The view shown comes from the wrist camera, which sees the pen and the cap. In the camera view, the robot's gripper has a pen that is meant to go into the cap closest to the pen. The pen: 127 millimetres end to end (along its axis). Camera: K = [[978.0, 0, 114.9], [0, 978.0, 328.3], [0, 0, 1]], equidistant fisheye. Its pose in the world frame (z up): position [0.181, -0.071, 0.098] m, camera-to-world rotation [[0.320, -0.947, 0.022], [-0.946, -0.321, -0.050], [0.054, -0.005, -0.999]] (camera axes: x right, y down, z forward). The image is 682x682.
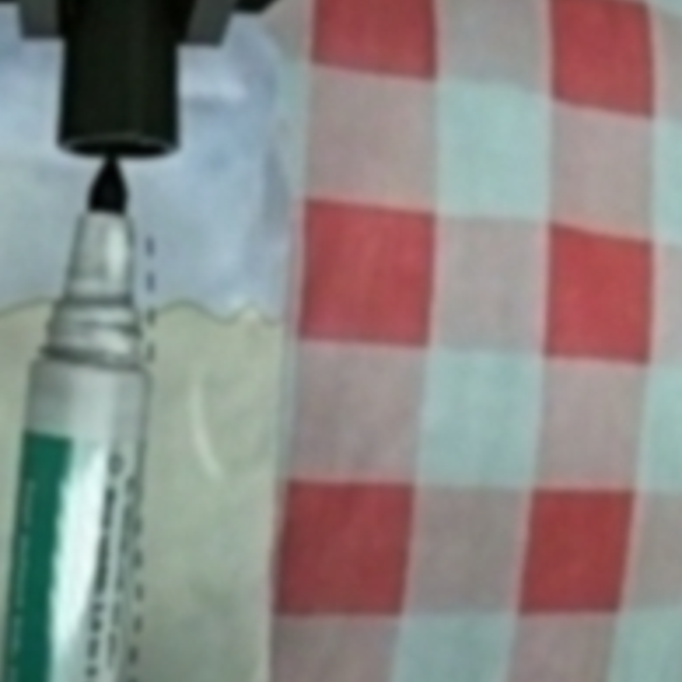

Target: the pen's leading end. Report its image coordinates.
(112, 159)
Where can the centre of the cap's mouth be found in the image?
(118, 149)
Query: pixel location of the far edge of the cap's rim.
(117, 158)
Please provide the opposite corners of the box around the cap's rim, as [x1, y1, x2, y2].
[69, 140, 166, 158]
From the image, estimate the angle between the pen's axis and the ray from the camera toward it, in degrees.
78.5 deg
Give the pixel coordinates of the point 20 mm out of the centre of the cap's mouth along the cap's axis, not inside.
(114, 301)
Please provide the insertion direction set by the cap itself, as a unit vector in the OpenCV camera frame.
[0.02, -1.00, 0.01]
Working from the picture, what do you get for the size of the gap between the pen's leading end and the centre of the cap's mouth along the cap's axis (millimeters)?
1.7 mm
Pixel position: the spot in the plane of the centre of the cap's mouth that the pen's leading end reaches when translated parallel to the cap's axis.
(112, 146)
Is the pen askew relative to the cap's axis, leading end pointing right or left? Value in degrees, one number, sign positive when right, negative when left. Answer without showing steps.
+4.3
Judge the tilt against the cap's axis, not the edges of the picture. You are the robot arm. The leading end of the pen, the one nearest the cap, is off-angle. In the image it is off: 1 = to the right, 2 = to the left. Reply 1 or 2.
1
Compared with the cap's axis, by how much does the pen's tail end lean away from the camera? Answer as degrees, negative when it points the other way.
-1.4
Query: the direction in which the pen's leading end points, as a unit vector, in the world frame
[0.97, 0.22, -0.02]
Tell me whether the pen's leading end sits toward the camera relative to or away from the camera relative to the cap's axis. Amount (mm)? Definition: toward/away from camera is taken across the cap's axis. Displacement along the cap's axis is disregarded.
Hard to tell from this view: somewhere between 8.0 mm toward and 3.0 mm away. A closer look or another angle would help.
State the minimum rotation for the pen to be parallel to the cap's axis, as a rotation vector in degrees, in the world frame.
[0, -1, 4]
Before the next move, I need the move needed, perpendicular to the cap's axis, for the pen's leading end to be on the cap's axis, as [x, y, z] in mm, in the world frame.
[0.3, -0.8, -1.8]
